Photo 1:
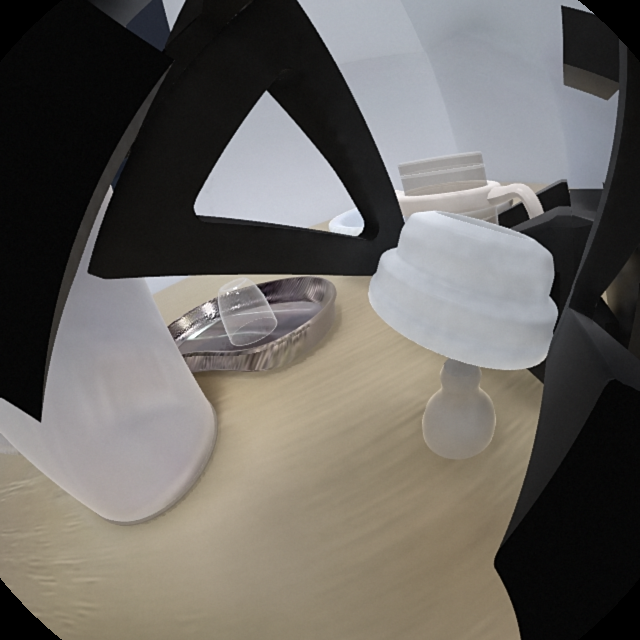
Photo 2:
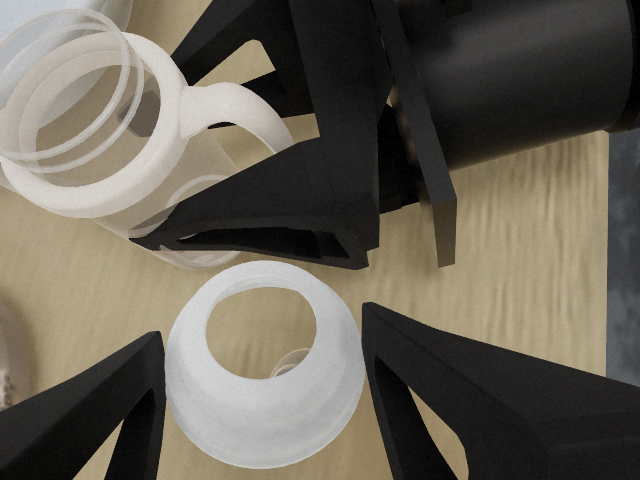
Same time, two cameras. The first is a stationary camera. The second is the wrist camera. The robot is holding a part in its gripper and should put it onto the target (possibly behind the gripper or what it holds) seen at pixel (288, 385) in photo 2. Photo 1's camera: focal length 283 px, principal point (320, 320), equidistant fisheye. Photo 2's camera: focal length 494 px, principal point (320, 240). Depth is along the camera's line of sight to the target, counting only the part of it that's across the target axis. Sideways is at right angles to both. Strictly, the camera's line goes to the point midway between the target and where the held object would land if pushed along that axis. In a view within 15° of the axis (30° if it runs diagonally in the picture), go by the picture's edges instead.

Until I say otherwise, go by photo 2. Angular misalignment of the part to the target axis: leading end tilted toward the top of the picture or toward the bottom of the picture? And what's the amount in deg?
down, 17°
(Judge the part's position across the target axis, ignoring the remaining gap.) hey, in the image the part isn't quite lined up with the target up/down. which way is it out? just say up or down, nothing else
up
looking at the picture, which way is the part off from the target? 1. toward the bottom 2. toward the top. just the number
2
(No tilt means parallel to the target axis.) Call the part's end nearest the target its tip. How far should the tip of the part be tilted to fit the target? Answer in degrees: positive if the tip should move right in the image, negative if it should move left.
+12°
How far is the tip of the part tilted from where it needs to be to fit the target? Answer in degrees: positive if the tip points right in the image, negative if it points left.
-12°
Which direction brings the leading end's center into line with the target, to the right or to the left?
right
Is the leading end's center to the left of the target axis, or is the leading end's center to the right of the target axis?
left
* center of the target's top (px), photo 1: (460, 363)
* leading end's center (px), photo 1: (461, 311)
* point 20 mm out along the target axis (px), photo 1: (457, 298)
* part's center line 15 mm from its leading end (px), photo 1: (476, 257)
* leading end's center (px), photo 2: (266, 363)
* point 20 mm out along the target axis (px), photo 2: (269, 383)
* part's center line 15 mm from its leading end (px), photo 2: (263, 340)
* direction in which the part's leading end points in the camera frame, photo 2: [-0.04, 0.57, 0.82]
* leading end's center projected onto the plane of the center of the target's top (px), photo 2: (278, 366)
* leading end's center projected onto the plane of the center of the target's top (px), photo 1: (463, 349)
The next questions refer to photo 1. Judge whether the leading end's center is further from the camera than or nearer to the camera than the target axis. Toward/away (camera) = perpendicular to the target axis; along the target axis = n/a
further
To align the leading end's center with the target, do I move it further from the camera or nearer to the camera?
nearer
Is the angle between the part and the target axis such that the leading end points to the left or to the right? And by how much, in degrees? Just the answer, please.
left, 20°
